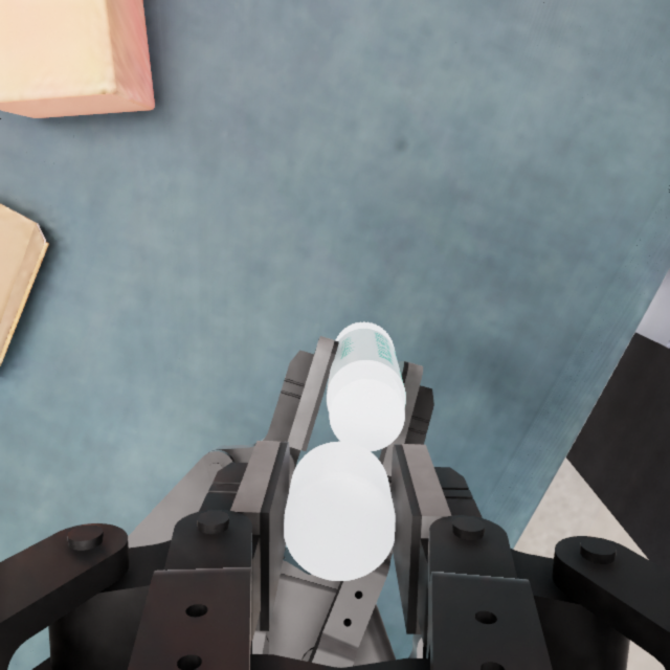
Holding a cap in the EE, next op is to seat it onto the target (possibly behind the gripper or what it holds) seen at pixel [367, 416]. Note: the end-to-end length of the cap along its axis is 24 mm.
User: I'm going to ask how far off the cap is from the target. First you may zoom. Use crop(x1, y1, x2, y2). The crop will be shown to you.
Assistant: crop(200, 330, 440, 570)
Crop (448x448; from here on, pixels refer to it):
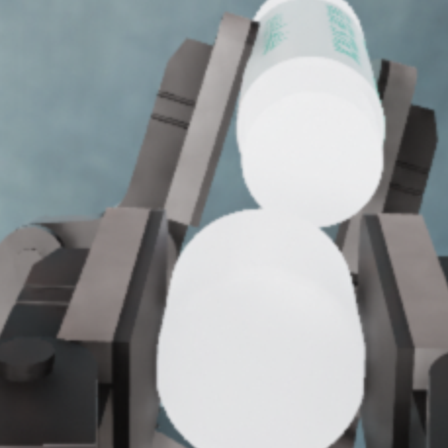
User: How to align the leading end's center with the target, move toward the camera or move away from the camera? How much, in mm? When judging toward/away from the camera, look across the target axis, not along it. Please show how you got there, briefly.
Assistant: Leading end at (261, 297), target at (312, 161)
Gap along the axis ≈ 22.7 mm
Pushed straight on, it lands at (264, 234)
Its miss has a component of 73.3 px away from the camera
Scale that way ≈ 6.64 px/mm
Offset = 73.3 / 6.64 = 11.0 mm
Final answer: Toward, 11.0 mm
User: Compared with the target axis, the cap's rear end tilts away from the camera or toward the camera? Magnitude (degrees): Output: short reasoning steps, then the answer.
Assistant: If it were straight, the cap would be seen about 23° from end-on
It's seen about 19° from end-on
Its rear end leans 23 - 19 = 4° toward the camera, so its leading end points away from the camera
Final answer: Toward, 4°
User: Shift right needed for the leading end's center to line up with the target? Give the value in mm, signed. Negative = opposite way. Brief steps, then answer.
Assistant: Leading end at (261, 297), target at (312, 161)
Gap along the axis ≈ 22.7 mm
Pushed straight on, it lands at (264, 234)
Its miss has a component of 48.0 px left
Scale that way ≈ 6.97 px/mm
Offset = 48.0 / 6.97 = 6.9 mm
Final answer: 6.9
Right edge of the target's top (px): (384, 161)
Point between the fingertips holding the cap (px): (261, 314)
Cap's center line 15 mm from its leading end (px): (261, 341)
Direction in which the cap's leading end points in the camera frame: [0.01, -0.13, 0.99]
